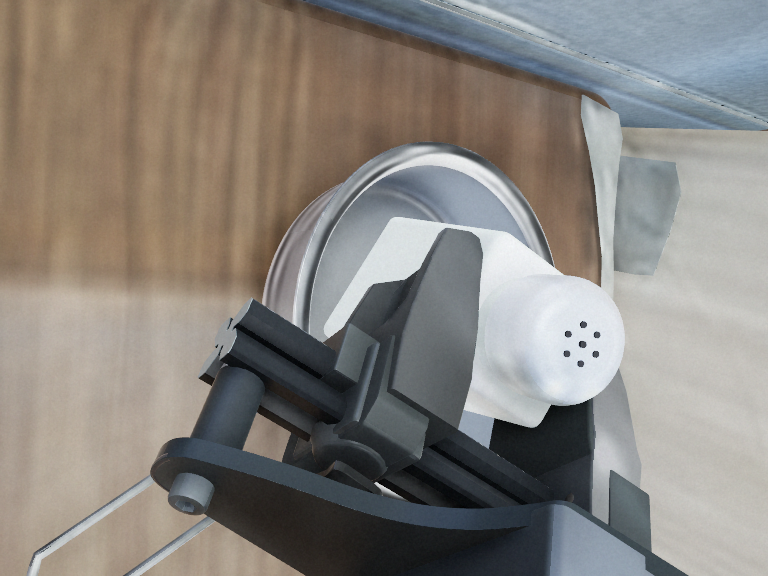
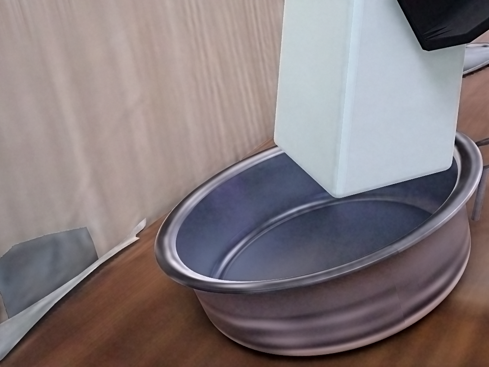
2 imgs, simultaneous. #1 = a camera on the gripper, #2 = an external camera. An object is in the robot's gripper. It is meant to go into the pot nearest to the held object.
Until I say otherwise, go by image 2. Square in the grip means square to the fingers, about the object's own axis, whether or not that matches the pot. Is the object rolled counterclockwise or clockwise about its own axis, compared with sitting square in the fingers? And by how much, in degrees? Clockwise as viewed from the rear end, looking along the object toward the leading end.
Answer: 0°

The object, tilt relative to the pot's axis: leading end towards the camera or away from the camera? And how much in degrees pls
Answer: Away, 8°

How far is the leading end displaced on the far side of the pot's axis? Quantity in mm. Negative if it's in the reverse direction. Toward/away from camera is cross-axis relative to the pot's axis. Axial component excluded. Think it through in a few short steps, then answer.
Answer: Image 2: leading end at [356, 156], pot at [303, 185]
Image 1: leading end at [409, 308], pot at [447, 324]
Let g be the gap along the axis, d the offset away from image 2's camera, and s the offset to the right in image 2
s ≈ 16.8 mm
In image 2 it looks 2.9 mm out along the axis: 0.92 g + 0.4 d - 0.03 s = 2.9
In image 1 it looks -3.6 mm across the axis (down is positive): 0.79 d + 0.61 s = -3.6
Solving: g = 11.3 mm, d = -17.5 mm
So: -17.5

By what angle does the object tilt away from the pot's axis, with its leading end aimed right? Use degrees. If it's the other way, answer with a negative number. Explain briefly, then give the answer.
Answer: Leading end at [356, 156]
30 mm back along its center line: [367, 40]
If it were straight, that would be at [325, 45]
The difference has a component of 40.4 px right
At about 4.4 px/mm, that's 40.4 / 4.4 = 9.2 mm
Its rear end leans asin(9.2 / 30) = 18° that way, so its leading end points left
So: -18
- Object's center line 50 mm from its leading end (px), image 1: [509, 329]
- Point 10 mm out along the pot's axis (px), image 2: [293, 157]
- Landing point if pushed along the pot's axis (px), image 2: [366, 193]
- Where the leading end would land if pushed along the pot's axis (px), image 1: [380, 308]

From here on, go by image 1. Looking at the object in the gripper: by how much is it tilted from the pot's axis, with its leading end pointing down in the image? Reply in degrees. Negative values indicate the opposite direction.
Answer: -5

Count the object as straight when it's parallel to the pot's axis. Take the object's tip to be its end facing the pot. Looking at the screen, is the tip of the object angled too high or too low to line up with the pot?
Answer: Too high
